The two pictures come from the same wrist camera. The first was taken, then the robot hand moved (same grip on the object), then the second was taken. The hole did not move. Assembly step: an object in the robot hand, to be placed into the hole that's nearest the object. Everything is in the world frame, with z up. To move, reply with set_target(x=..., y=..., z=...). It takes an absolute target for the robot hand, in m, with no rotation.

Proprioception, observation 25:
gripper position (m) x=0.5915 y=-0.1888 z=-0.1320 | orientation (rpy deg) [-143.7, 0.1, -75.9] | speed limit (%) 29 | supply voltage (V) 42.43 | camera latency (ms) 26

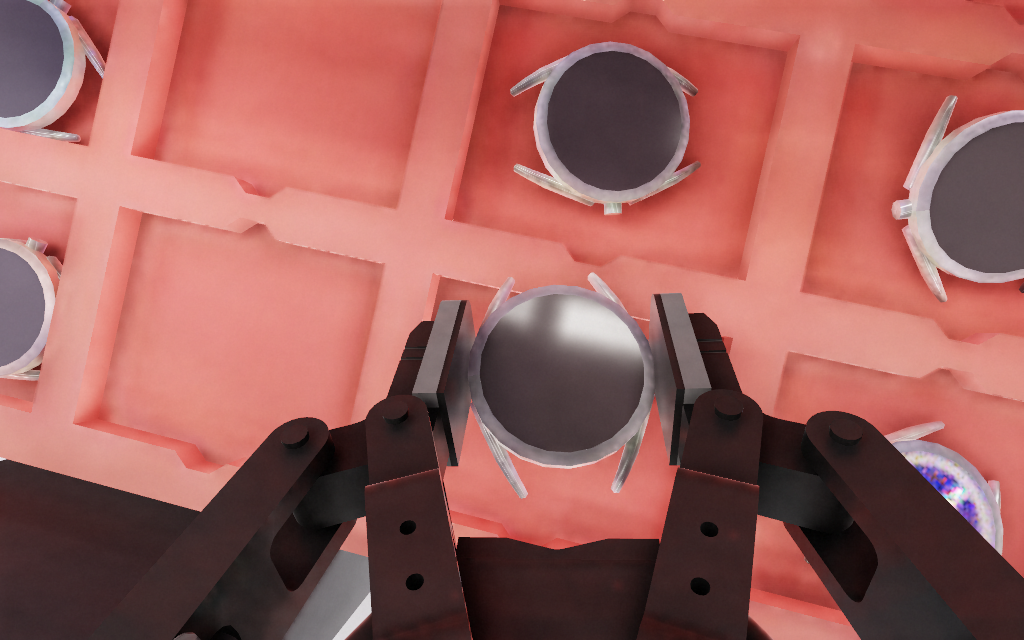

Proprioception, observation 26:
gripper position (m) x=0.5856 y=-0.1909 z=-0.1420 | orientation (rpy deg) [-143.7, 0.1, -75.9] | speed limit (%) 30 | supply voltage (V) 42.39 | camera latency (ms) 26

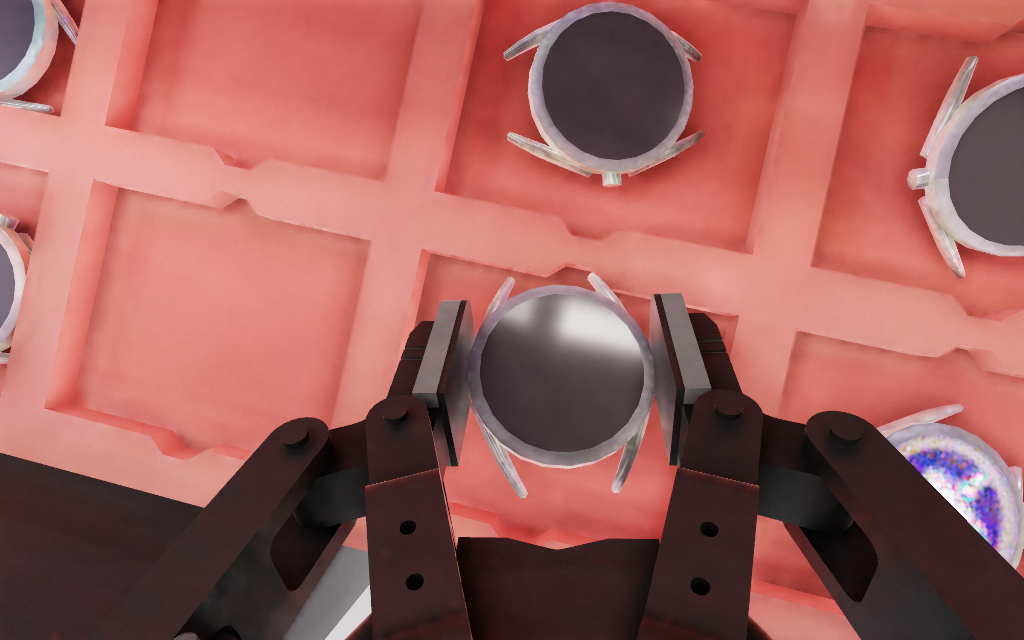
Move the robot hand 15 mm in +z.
set_target(x=0.5856, y=-0.1909, z=-0.1270)
